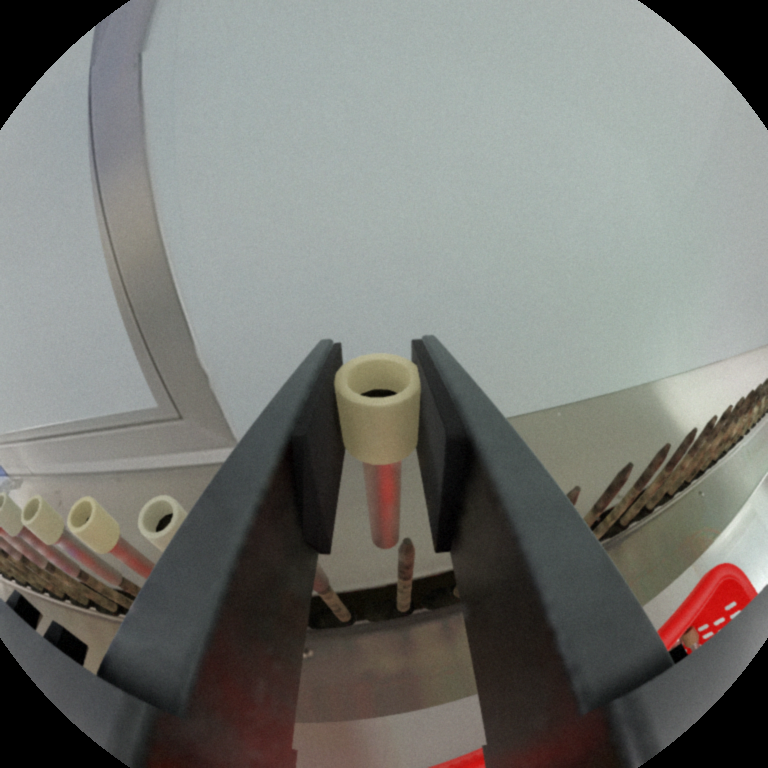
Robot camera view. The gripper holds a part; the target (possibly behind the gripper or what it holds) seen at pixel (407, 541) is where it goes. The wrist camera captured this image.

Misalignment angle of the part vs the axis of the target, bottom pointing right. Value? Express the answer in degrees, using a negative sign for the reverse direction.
-1
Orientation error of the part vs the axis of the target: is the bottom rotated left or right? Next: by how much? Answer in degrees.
Left, 1 degree
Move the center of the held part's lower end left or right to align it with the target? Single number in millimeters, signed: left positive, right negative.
-9.8
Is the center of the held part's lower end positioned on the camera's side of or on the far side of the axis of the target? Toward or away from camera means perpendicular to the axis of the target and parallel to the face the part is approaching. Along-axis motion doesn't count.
Camera's side
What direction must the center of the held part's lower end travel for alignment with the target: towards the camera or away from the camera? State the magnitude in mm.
Away, 3.5 mm
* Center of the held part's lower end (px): [385, 536]
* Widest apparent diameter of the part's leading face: 28 px
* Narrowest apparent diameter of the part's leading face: 24 px
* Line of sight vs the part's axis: 25 degrees
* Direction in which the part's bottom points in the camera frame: [0.02, 0.80, 0.60]
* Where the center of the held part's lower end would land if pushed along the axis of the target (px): [386, 548]
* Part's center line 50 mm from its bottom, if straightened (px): [379, 469]
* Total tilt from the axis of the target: 1 degree
